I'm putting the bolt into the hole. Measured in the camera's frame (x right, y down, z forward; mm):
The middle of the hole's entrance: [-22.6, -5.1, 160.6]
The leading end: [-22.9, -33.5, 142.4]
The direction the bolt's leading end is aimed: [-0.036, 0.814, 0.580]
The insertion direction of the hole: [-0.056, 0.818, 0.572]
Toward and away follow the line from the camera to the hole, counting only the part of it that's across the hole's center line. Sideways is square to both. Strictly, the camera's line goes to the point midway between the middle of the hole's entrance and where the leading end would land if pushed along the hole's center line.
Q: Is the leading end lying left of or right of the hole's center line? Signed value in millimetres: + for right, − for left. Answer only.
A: -2.0

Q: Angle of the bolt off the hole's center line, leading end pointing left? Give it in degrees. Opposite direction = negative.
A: -1

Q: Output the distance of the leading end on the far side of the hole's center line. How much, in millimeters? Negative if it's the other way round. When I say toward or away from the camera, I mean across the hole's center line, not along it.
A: 1.6
